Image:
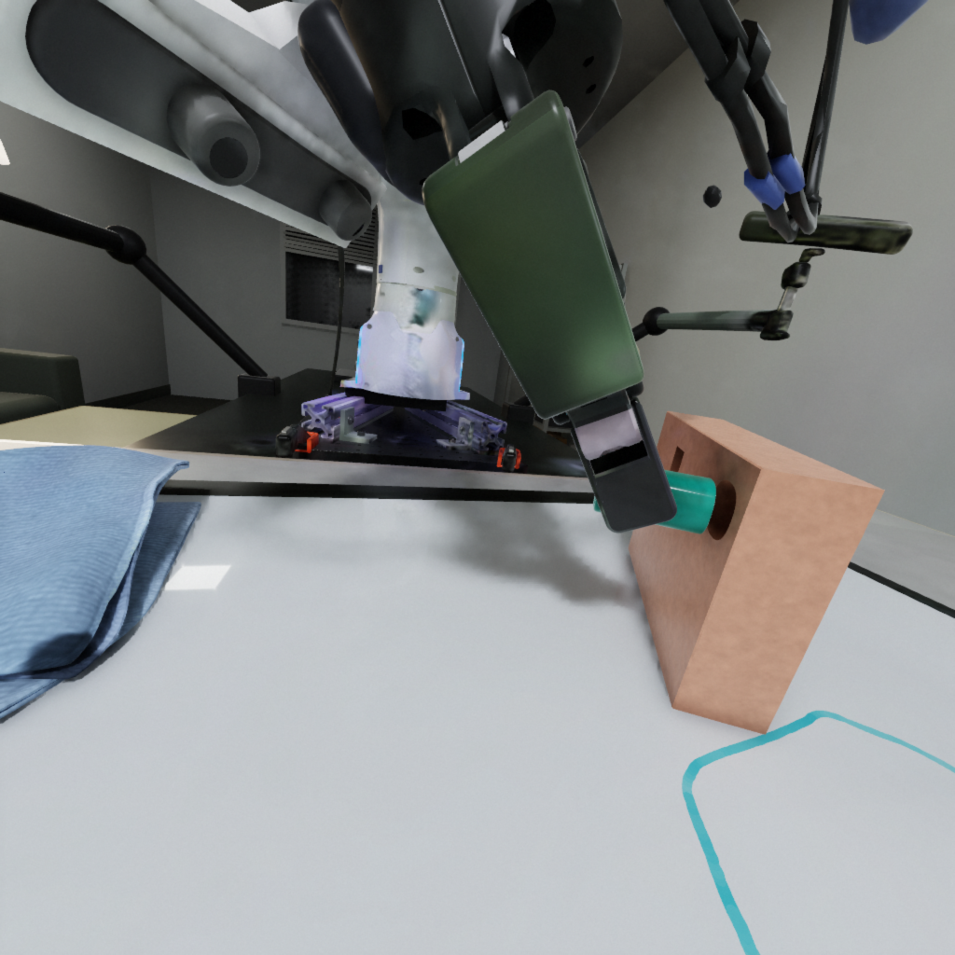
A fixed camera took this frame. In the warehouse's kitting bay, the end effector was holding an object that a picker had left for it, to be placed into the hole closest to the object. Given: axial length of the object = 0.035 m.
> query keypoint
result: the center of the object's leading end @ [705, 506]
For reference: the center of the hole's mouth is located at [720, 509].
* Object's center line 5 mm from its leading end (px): [689, 502]
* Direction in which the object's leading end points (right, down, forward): [0.95, 0.20, -0.26]
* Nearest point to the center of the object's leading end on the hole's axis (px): [707, 507]
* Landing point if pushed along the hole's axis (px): [718, 508]
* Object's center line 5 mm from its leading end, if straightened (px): [689, 502]
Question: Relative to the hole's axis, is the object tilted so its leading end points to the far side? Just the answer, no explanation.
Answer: No
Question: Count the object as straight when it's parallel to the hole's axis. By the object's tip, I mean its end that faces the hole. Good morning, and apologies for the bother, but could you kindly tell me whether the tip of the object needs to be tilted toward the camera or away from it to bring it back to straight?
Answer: Away
